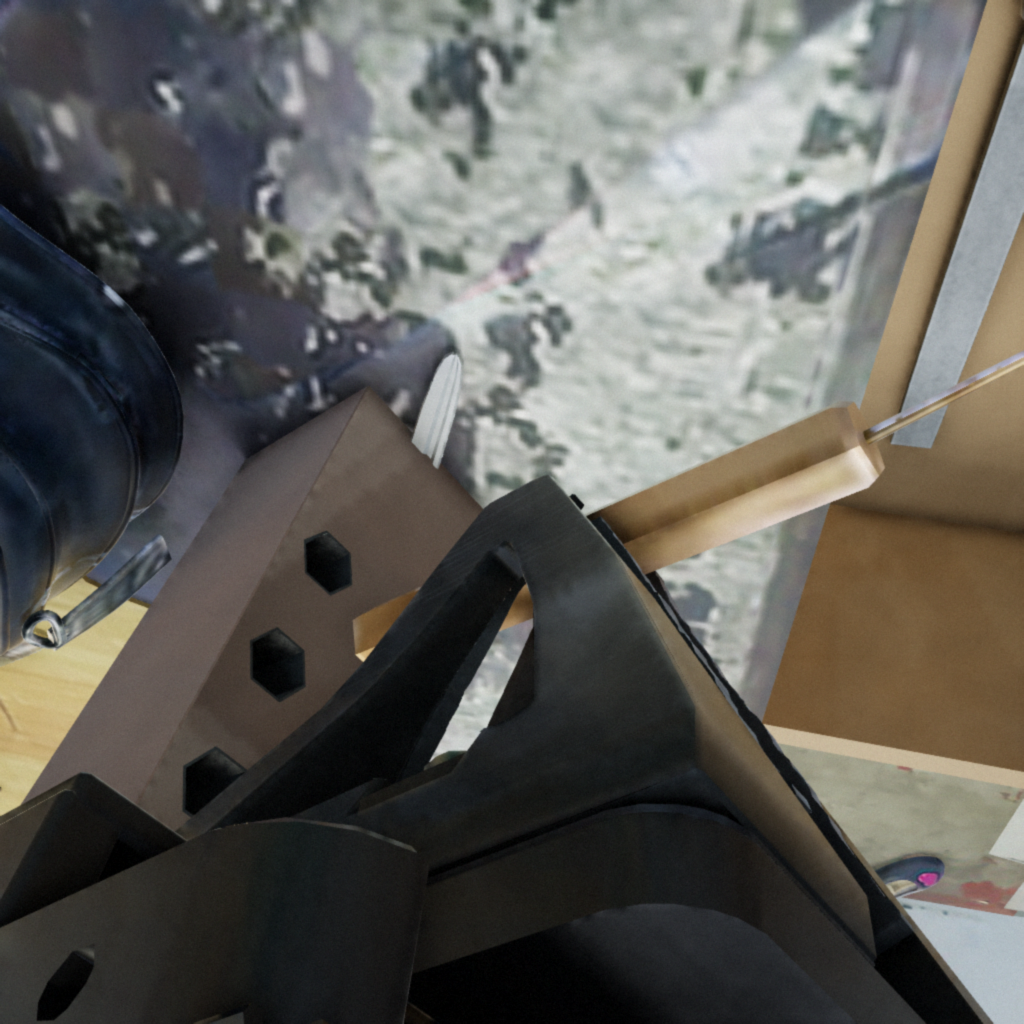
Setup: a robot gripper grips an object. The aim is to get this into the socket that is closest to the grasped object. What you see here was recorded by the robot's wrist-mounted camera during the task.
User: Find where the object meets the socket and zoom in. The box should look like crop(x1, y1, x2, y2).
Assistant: crop(220, 520, 500, 800)
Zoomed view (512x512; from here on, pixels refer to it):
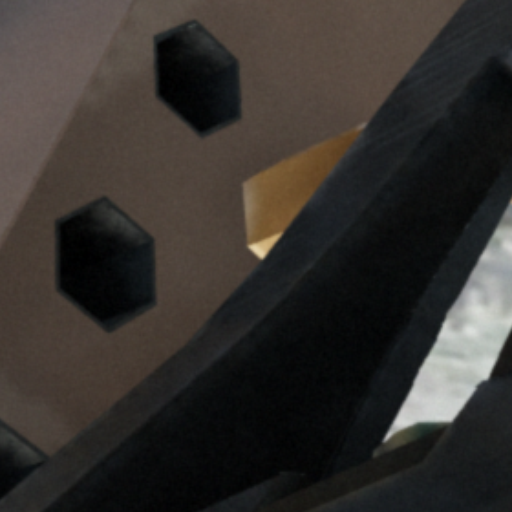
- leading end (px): (279, 226)
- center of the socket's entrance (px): (106, 263)
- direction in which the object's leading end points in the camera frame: [-0.77, 0.37, 0.52]
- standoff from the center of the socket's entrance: 24.5 mm
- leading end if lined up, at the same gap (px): (291, 188)
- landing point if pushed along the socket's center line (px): (92, 300)
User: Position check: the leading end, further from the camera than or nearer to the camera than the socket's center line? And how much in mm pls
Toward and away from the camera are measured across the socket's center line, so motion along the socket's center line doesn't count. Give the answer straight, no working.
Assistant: nearer, 3.0 mm
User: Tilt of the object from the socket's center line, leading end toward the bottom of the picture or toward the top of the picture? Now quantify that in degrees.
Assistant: down, 1.1 deg
